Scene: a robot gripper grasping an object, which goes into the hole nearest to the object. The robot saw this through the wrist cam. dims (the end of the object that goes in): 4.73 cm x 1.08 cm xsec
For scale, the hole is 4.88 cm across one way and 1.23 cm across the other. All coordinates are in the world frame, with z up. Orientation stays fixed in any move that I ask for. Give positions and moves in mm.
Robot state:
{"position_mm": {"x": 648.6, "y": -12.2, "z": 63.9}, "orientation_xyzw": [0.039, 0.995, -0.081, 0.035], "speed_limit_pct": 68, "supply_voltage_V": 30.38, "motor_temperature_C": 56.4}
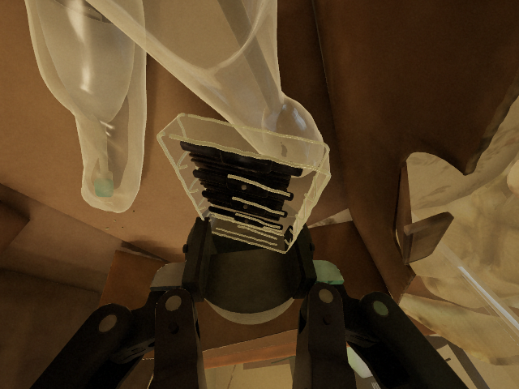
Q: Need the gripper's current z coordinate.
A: 63.9 mm
